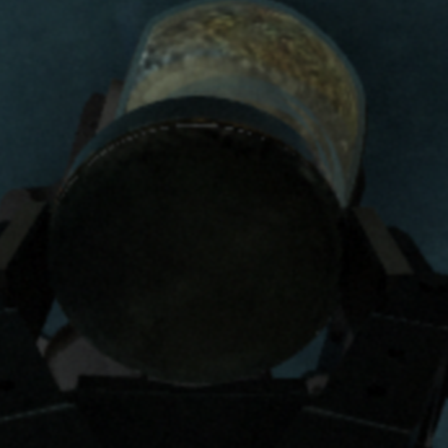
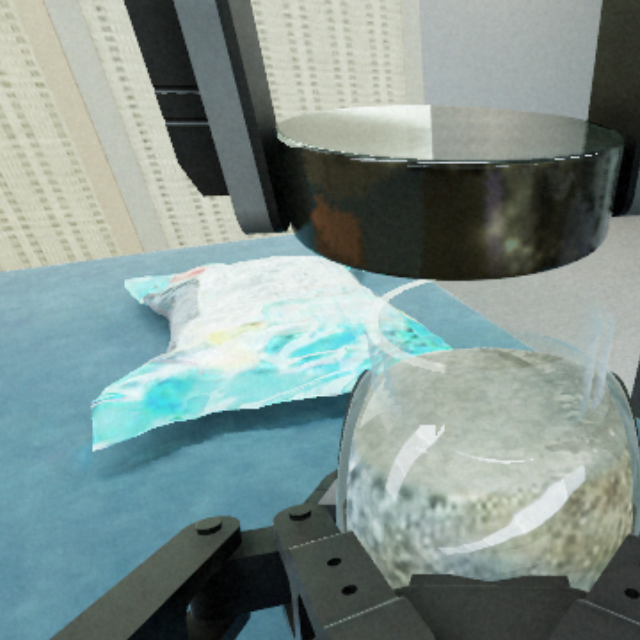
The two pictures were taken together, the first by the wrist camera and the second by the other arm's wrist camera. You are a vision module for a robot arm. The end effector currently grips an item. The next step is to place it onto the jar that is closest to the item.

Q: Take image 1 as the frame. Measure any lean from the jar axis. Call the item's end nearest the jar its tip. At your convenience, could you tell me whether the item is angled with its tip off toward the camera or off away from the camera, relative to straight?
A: Toward

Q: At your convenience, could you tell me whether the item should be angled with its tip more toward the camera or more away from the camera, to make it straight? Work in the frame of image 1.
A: Away

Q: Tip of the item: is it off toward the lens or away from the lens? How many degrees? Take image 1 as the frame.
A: Toward the lens, 5°

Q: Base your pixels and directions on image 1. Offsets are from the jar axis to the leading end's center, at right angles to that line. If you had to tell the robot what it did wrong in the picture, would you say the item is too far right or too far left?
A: I'd say it's too far left.

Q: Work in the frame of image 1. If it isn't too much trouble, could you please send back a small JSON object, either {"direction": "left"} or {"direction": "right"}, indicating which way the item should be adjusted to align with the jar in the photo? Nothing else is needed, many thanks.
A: {"direction": "right"}

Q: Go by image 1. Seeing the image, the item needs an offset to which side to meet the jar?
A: The right
